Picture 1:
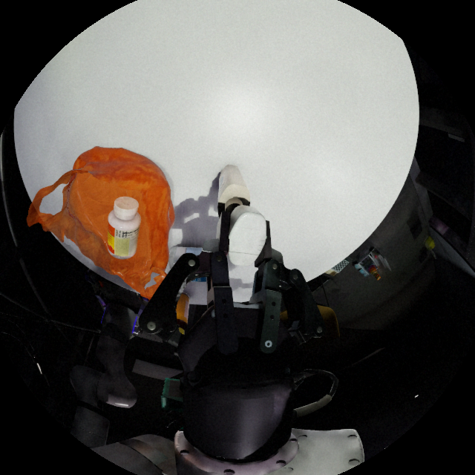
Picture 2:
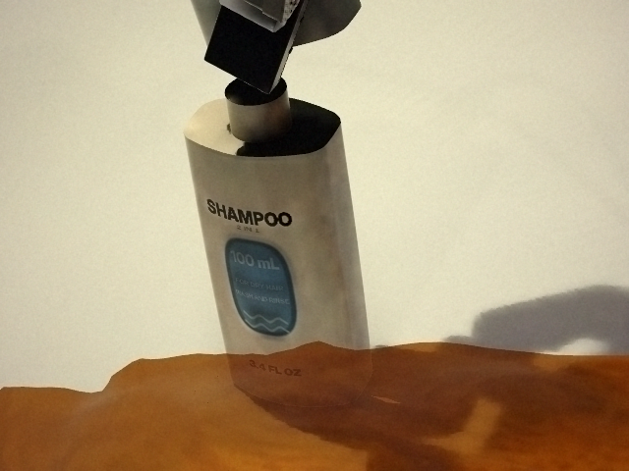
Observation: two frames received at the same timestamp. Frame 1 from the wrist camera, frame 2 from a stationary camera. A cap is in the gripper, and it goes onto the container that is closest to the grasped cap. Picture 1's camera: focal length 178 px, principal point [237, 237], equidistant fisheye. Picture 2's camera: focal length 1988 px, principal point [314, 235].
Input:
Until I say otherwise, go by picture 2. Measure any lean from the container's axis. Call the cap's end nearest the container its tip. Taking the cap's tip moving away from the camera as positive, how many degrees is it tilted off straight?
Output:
-6°

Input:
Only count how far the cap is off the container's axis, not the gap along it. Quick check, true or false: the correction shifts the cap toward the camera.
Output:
True

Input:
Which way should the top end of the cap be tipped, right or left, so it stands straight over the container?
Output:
It should be tipped right.

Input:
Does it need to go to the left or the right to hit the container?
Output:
left

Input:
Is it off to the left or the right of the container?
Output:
right
